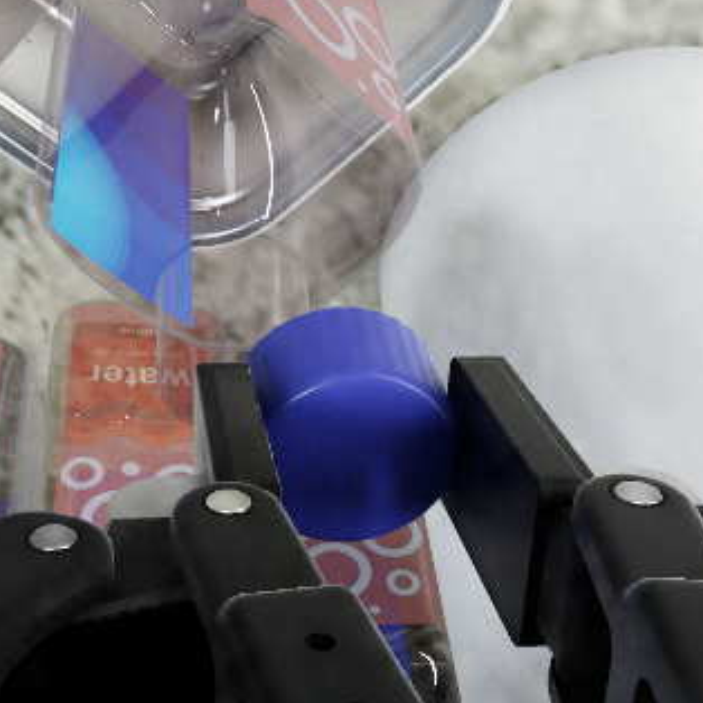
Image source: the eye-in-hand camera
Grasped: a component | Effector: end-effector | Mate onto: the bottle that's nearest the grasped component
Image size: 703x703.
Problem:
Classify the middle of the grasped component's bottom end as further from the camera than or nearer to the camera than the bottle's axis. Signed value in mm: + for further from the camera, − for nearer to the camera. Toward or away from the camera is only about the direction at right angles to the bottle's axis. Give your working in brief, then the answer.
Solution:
Leading end at (334, 396), bottle at (236, 378)
Gap along the axis ≈ 10.3 mm
Pushed straight on, it lands at (327, 350)
Its miss has a component of 19.3 px nearer to the camera
Scale that way ≈ 4.64 px/mm
Offset = 19.3 / 4.64 = 4.2 mm
Final answer: -4.2
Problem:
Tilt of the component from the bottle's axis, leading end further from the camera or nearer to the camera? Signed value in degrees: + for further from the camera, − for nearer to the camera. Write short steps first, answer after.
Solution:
Leading end at (334, 396)
10 mm back along its center line: (345, 436)
If it were straight, that would be at (341, 445)
The difference has a component of 8.3 px nearer to the camera
At about 4.8 px/mm, that's 8.3 / 4.8 = 1.7 mm
Its back end leans asin(1.7 / 10) = 10° that way, so its leading end points further from the camera
Final answer: 10
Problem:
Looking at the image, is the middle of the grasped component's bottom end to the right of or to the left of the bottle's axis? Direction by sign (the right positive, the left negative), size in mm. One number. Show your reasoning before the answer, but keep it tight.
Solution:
Leading end at (334, 396), bottle at (236, 378)
Gap along the axis ≈ 10.3 mm
Pushed straight on, it lands at (327, 350)
Its miss has a component of 93.9 px to the right
Scale that way ≈ 6.4 px/mm
Offset = 93.9 / 6.4 = 14.7 mm
Final answer: 14.7
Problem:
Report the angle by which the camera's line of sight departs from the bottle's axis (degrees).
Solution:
44 degrees
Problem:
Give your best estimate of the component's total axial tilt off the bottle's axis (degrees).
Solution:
11 degrees
